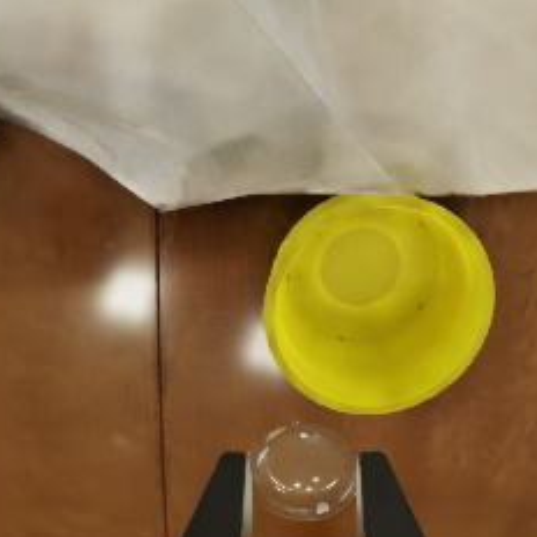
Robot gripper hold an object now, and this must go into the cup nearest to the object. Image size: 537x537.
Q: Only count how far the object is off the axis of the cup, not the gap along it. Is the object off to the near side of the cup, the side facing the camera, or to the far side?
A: near
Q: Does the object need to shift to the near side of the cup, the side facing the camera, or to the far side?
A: far
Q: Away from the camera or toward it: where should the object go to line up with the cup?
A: Away from it
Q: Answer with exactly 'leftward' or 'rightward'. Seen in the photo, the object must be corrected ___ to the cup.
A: rightward
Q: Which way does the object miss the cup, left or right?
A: left
